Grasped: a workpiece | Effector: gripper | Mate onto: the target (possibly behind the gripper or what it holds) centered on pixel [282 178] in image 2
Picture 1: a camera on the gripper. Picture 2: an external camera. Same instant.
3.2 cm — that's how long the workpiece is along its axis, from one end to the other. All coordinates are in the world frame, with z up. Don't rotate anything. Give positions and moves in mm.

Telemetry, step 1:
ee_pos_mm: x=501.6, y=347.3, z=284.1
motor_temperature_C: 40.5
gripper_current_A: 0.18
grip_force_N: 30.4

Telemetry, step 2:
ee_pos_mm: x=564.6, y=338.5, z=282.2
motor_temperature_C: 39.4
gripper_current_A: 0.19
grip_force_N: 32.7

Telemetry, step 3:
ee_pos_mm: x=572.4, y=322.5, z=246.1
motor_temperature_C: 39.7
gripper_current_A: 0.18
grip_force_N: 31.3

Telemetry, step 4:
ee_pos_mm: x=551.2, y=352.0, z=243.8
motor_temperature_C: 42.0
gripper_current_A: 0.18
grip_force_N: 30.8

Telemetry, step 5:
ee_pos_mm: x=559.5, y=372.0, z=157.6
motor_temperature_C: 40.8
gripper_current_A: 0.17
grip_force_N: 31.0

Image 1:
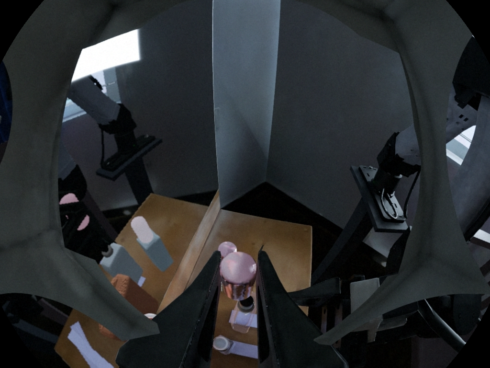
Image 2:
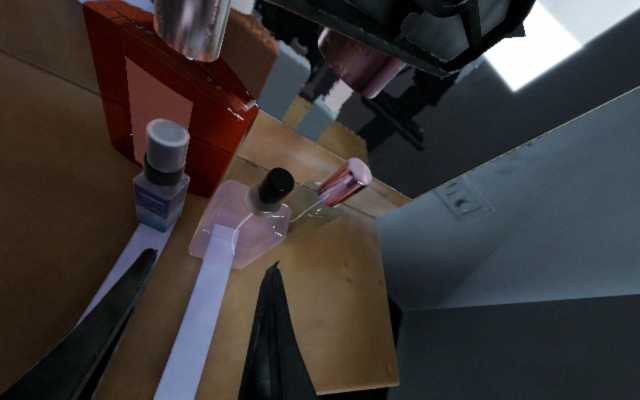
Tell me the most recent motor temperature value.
40.8 C

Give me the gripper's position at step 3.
x=572.4, y=322.5, z=246.1

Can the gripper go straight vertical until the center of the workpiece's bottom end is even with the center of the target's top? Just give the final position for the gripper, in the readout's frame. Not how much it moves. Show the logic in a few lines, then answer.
Now at x=559.5, y=372.0, z=157.6
Move by x=0.0, y=0.0, z=-41.7
x: 559.5 + 0.0 = 559.5
y: 372.0 + 0.0 = 372.0
z: 157.6 - 41.7 = 115.9
Answer: x=559.5, y=372.0, z=115.9
